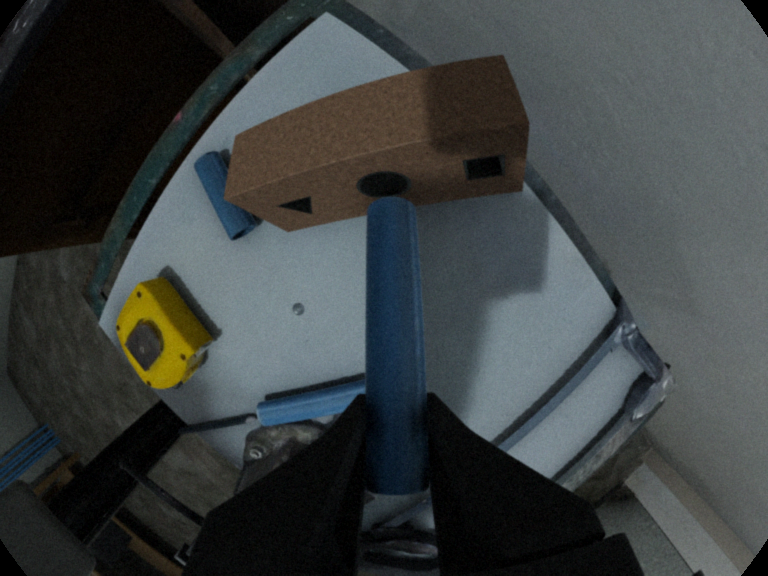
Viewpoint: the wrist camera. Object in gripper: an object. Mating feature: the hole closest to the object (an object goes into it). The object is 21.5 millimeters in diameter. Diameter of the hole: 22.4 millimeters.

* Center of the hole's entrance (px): x=383, y=185
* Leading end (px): x=391, y=211
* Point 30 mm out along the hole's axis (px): x=386, y=246
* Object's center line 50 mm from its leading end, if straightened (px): x=397, y=326
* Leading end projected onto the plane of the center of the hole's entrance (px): x=389, y=183

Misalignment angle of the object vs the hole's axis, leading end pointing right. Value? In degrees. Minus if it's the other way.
1

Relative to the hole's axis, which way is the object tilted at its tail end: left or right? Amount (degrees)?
Left, 1 degree

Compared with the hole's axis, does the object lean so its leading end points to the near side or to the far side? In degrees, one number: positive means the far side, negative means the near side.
12

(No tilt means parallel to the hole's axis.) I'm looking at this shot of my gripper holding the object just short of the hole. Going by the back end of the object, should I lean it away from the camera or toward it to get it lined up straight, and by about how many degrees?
Away from the camera, 12°

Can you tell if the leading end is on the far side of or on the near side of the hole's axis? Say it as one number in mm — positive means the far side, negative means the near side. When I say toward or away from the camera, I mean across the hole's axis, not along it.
-2

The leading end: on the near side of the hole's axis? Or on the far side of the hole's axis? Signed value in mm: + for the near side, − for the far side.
2
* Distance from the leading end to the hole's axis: 3 mm
